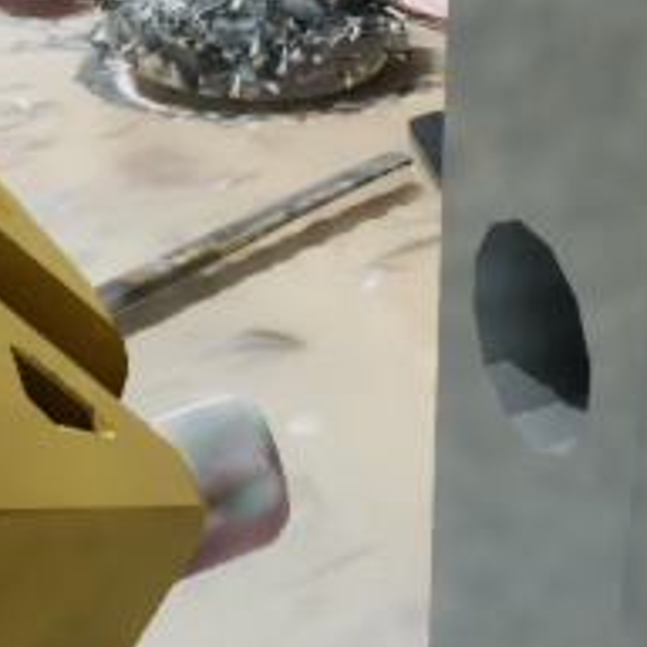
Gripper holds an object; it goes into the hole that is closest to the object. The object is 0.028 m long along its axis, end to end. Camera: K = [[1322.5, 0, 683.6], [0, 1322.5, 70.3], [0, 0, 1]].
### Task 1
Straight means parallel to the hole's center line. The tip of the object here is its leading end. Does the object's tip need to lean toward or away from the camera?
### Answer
It needs to lean away from the camera.
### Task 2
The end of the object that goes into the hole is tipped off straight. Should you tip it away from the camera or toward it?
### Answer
away
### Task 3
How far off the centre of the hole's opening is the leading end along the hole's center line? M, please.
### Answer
0.0155 m
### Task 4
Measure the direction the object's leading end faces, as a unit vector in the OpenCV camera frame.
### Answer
[0.83, -0.21, 0.52]
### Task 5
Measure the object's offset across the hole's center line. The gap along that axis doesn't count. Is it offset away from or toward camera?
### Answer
Away
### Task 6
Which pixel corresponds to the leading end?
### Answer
(268, 461)
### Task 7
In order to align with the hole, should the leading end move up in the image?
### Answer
yes
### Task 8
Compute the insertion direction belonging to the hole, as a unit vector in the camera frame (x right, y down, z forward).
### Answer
[0.81, -0.13, 0.57]
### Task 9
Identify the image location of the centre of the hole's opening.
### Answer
(527, 336)
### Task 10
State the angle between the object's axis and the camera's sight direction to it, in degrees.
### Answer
79°
